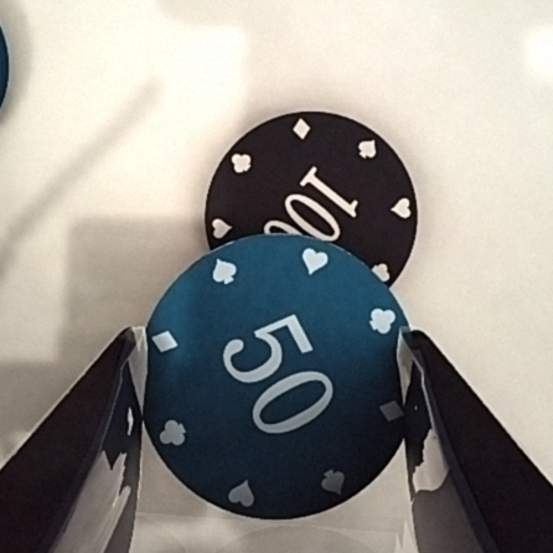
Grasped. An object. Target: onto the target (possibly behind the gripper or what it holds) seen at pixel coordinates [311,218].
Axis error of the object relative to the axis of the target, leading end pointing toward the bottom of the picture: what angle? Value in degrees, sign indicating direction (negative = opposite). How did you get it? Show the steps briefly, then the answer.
Leading end at (278, 368)
10 mm back along its center line: (277, 397)
If it were straight, that would be at (276, 405)
The difference has a component of 7.9 px toward the top of the picture
At about 7.89 px/mm, that's 7.9 / 7.89 = 1.0 mm
Its rear end leans asin(1.0 / 10) = 6° that way, so its leading end points toward the bottom of the picture
Answer: 6
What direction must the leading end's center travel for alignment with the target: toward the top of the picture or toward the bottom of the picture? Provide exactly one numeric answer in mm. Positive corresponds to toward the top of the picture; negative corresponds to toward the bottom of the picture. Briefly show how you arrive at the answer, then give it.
Leading end at (278, 368), target at (311, 218)
Gap along the axis ≈ 20.5 mm
Pushed straight on, it lands at (282, 316)
Its miss has a component of 98.3 px toward the bottom of the picture
Scale that way ≈ 5.42 px/mm
Offset = 98.3 / 5.42 = 18.1 mm
Answer: 18.1
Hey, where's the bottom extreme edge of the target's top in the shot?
(311, 323)
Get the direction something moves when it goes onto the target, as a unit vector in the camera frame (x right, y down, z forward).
[0.00, -0.07, 1.00]
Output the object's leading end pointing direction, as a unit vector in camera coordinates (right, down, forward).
[-0.03, 0.03, 1.00]
